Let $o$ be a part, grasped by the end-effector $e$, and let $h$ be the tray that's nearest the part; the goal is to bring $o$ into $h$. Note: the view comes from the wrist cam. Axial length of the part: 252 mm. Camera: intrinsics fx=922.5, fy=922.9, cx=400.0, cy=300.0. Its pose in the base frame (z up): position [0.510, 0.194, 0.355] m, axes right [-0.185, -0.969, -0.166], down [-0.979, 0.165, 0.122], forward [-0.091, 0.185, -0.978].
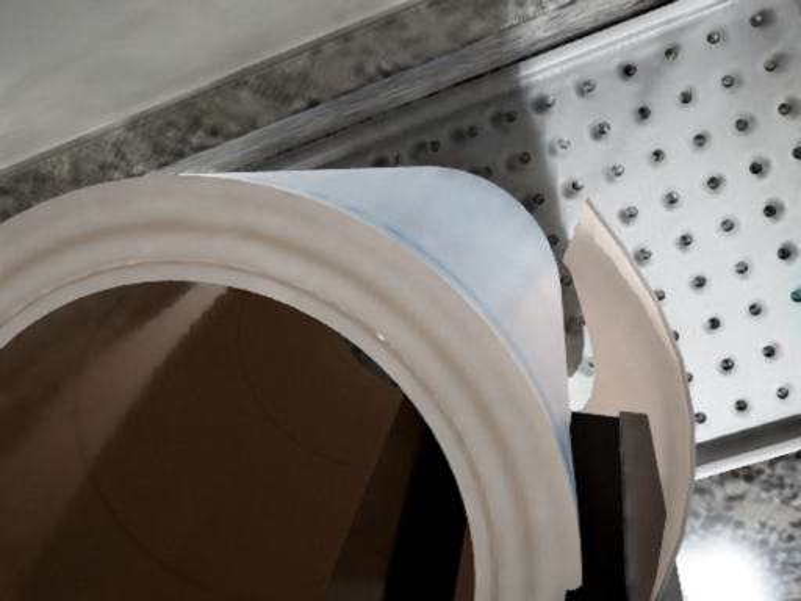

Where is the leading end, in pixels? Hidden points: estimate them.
x=428, y=302

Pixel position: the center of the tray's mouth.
x=431, y=333

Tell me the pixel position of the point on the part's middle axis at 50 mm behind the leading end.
x=409, y=322

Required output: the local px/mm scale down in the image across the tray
2.5

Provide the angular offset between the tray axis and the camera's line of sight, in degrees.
12°

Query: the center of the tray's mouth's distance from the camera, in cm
37.1 cm

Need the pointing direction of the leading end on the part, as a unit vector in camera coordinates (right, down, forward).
[0.16, -0.14, 0.98]

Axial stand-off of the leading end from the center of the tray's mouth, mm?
Can't tell exactly when looking along the axis: probably 0 to 13 mm. A side view would settle it.

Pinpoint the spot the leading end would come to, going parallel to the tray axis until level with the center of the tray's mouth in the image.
x=429, y=301

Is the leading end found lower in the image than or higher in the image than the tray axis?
Higher

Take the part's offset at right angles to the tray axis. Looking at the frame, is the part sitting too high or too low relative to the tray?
Too high

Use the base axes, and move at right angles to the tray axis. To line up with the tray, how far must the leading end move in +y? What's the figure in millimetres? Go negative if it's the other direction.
1.5

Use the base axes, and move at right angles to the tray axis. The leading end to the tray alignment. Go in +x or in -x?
-x

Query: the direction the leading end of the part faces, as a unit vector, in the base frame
[0.01, 0.00, -1.00]

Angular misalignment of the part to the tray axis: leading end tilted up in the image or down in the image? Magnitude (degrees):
Up, 1°

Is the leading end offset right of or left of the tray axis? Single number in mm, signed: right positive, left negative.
-0.9

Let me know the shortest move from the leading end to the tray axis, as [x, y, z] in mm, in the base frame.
[-12.8, 1.5, 0.0]
